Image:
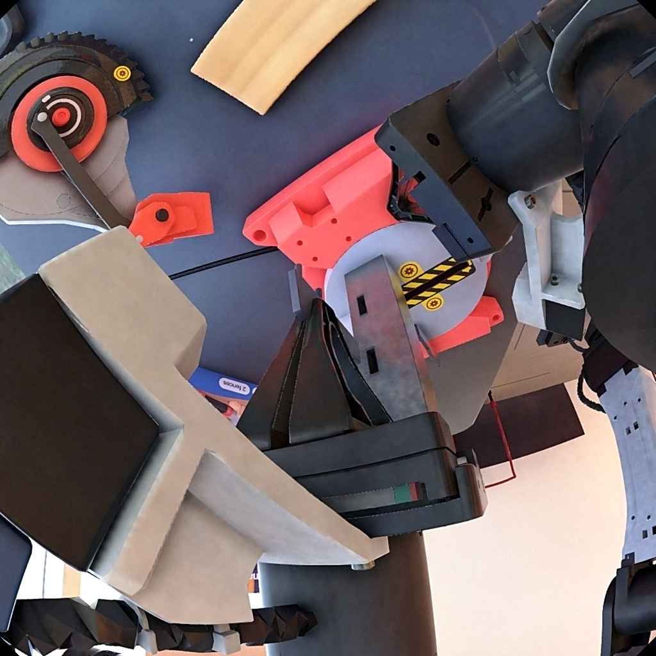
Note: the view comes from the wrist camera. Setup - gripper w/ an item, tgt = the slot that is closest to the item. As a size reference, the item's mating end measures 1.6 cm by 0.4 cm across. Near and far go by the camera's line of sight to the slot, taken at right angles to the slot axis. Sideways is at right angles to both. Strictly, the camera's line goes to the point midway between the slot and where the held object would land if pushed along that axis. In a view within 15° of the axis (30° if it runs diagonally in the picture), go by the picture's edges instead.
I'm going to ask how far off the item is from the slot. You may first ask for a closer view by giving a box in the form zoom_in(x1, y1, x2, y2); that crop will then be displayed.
zoom_in(300, 310, 400, 410)
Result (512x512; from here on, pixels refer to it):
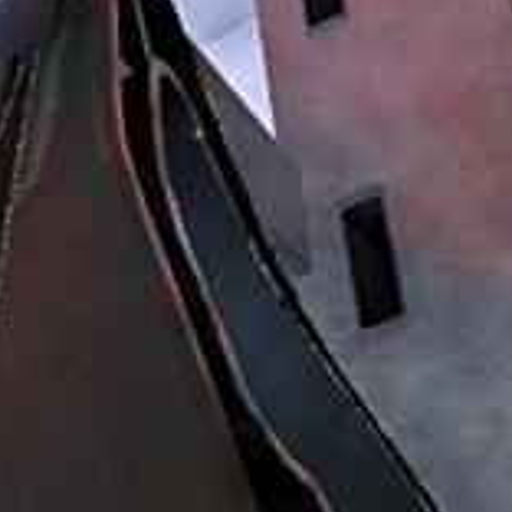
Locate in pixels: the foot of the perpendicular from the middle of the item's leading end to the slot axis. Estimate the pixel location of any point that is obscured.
[323, 214]
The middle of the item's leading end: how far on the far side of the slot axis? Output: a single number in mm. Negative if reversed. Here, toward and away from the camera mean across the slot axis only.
2
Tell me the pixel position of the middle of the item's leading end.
[292, 225]
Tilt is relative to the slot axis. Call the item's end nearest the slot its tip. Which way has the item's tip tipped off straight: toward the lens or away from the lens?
Away from the lens, by 4°.
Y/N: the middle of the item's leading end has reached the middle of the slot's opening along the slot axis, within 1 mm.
No
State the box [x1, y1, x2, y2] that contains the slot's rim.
[340, 193, 403, 331]
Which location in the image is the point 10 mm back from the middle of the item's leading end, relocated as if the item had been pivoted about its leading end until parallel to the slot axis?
[246, 182]
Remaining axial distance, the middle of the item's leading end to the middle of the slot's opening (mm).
12 mm
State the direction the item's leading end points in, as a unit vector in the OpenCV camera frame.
[0.49, 0.53, 0.69]
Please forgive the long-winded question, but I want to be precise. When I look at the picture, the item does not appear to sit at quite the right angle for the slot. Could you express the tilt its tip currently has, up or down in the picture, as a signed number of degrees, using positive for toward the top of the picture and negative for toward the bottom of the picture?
-3°
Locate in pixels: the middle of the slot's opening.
[371, 260]
